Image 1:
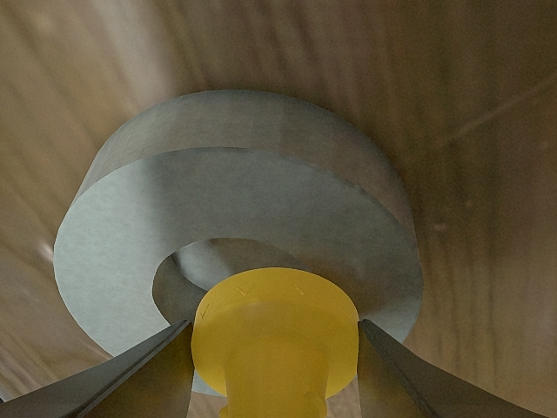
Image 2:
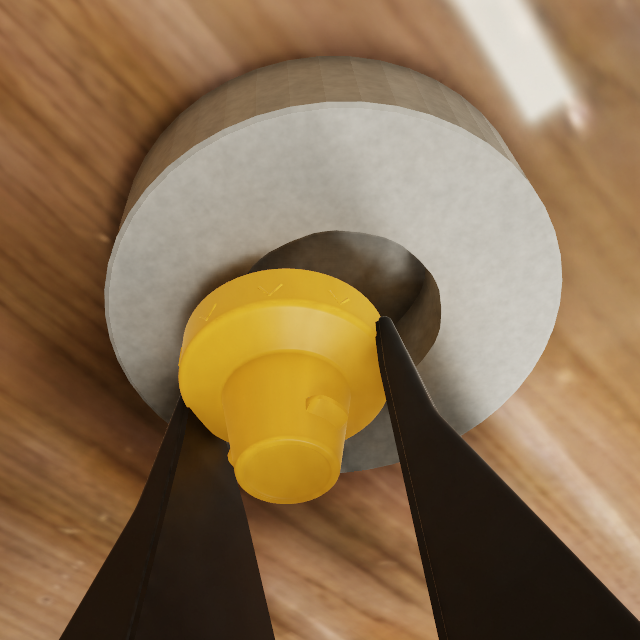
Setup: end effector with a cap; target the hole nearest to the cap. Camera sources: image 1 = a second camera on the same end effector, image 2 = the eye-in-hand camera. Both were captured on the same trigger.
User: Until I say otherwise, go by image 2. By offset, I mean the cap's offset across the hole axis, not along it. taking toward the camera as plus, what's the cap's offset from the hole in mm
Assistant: -1.2 mm
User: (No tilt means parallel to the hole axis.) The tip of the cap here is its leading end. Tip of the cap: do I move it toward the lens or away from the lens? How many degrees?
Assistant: Away from the lens, 2.9°
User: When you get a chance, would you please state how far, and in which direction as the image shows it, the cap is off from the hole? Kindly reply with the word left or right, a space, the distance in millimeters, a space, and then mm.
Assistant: left 10.6 mm
